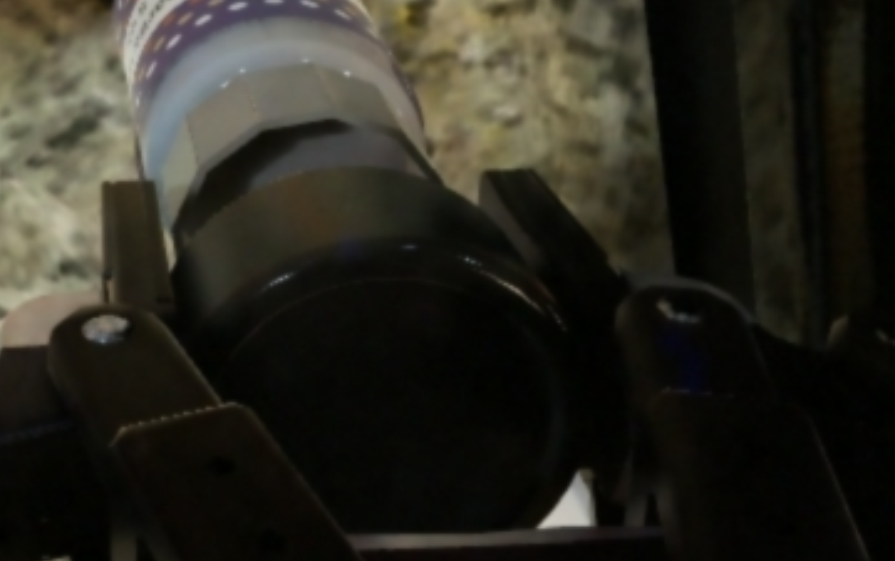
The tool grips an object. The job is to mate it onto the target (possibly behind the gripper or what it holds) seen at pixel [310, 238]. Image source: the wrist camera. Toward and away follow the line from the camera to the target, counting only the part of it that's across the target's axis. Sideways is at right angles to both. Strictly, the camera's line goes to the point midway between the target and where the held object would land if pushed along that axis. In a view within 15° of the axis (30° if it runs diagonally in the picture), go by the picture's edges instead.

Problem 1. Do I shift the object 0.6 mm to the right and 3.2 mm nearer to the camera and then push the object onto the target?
No. That move goes the wrong way. Swing the object's back end 3° further from the camera, pivoting on its leading end. Shift the object 0.6 mm to the right and 3.2 mm further from the camera. Then push it straight on.
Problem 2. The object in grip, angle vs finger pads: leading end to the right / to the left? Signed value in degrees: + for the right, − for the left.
0
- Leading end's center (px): (340, 332)
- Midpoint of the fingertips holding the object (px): (312, 237)
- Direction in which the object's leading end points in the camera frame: [-0.04, -0.39, 0.92]
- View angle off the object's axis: 33°
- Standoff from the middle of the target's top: 27.8 mm
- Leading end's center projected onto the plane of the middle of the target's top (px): (299, 220)
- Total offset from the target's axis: 3.3 mm
